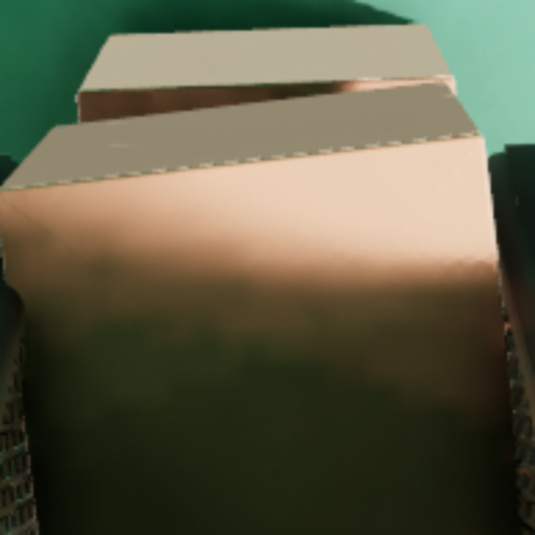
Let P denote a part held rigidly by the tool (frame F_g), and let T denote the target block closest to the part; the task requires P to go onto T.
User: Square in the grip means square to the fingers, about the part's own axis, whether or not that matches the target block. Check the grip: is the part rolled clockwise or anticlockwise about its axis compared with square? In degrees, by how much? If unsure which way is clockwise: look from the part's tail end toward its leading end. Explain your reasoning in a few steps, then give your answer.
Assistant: Across its leading end, its midline runs from (74,314) to (468,268)
Square in the fingers, that would run from (73,296) to (469,287)
So it's rolled about 5° anticlockwise
Answer: 5 deg anticlockwise
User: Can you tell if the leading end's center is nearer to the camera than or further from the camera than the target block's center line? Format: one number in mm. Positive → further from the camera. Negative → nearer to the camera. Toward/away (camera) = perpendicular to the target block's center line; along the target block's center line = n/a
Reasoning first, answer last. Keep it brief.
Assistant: Leading end at (271,291), target block at (272,261)
Gap along the axis ≈ 8.5 mm
Pushed straight on, it lands at (272,262)
Its miss has a component of 0.3 px further from the camera
Scale that way ≈ 11.94 px/mm
Offset = 0.3 / 11.94 = 0.0 mm
Answer: 0.0
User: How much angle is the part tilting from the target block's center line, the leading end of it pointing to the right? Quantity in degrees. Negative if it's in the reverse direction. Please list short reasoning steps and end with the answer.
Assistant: Leading end at (271,291)
20 mm back along its center line: (268,357)
If it were straight, that would be at (270,375)
The difference has a component of 2.3 px to the left
At about 14.89 px/mm, that's 2.3 / 14.89 = 0.2 mm
Its tail end leans asin(0.2 / 20) = 1° that way, so its leading end points to the right
Answer: 1
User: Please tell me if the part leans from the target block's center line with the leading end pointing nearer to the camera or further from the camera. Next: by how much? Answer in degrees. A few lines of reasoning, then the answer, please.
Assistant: If it were straight, the part would be seen about 16° from end-on
It's seen about 13° from end-on
Its tail end leans 16 - 13 = 3° nearer to the camera, so its leading end points further from the camera
Answer: 3 deg further
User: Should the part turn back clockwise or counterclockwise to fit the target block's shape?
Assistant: clockwise
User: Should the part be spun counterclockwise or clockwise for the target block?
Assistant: Clockwise
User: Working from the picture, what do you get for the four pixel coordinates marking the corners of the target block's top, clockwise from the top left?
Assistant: (73,88), (457,74), (466,430), (91,444)
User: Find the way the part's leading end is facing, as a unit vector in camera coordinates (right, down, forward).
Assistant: [0.00, -0.06, 1.00]
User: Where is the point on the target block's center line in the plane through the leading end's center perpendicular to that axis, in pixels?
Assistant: (272,291)
